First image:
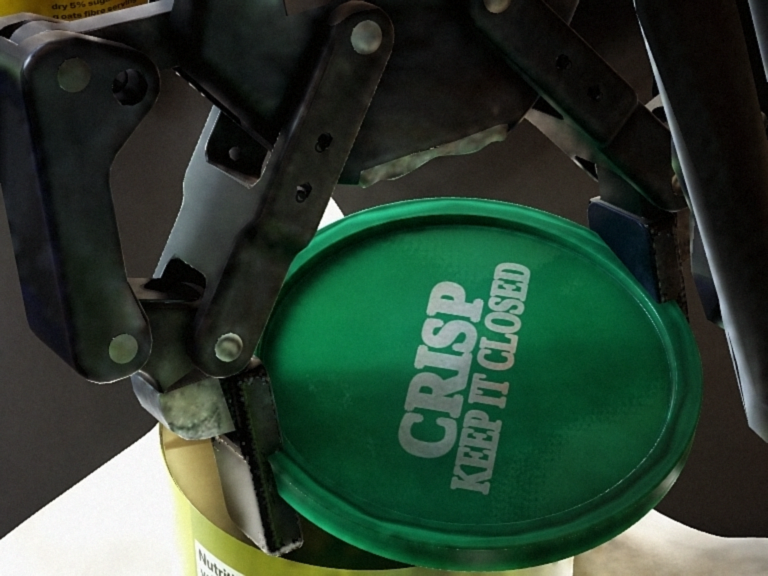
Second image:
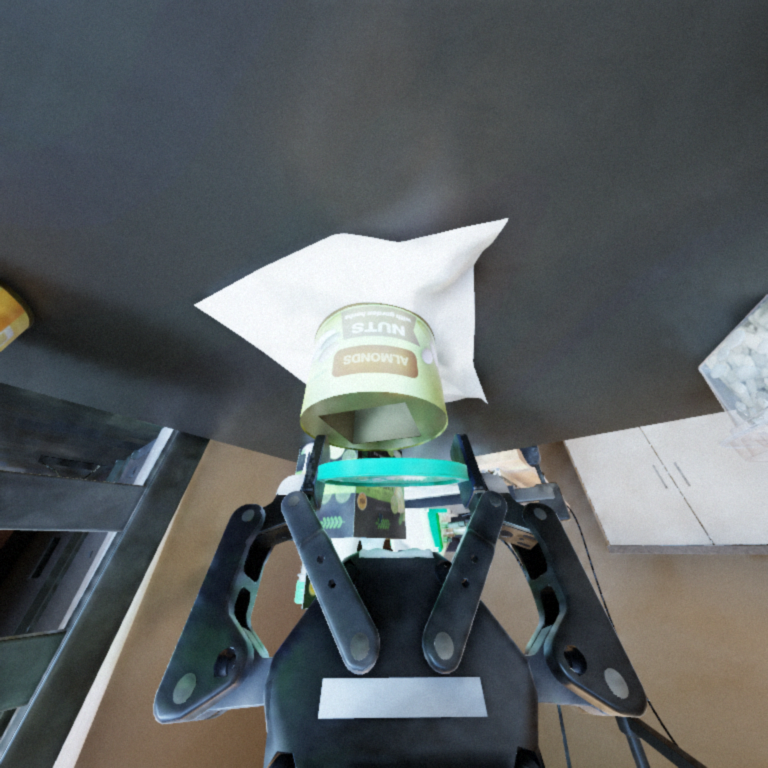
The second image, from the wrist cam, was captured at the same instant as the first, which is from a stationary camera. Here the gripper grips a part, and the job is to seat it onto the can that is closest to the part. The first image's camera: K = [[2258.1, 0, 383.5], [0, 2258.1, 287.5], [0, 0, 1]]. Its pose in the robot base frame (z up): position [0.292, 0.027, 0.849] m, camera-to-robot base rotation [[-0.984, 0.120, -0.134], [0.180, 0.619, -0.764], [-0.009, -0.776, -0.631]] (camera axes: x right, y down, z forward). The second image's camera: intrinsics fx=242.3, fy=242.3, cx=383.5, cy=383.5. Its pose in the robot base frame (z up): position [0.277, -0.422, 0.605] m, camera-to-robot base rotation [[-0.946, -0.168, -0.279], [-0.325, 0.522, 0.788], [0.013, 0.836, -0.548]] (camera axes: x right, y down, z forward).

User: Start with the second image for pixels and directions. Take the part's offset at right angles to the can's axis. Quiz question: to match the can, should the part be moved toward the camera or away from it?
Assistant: Toward it

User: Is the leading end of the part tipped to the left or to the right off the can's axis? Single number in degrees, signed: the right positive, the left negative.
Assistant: 1

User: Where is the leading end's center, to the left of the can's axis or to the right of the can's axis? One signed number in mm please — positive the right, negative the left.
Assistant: 10

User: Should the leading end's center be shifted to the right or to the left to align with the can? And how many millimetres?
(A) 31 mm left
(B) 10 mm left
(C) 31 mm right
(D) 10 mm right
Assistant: B

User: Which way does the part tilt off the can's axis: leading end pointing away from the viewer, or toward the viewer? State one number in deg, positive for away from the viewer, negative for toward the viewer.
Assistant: -7
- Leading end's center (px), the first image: [464, 385]
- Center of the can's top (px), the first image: [369, 418]
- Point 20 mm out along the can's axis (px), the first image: [368, 341]
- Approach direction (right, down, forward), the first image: [0.01, 0.78, 0.63]
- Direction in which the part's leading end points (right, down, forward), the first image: [-0.04, 0.70, 0.71]
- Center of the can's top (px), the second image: [374, 427]
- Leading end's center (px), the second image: [391, 469]
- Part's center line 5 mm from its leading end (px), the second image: [391, 478]
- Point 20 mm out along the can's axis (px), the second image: [374, 462]
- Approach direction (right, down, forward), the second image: [-0.01, -0.84, 0.55]
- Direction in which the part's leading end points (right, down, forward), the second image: [0.00, -0.90, 0.44]
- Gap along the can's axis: 19 mm
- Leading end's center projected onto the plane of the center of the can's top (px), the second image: [390, 438]
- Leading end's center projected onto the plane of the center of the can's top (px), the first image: [462, 460]

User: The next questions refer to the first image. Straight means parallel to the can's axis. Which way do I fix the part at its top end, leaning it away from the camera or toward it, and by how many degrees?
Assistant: Away from the camera, 7°

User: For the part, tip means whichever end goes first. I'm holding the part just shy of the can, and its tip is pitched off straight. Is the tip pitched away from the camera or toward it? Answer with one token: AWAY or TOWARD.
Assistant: AWAY
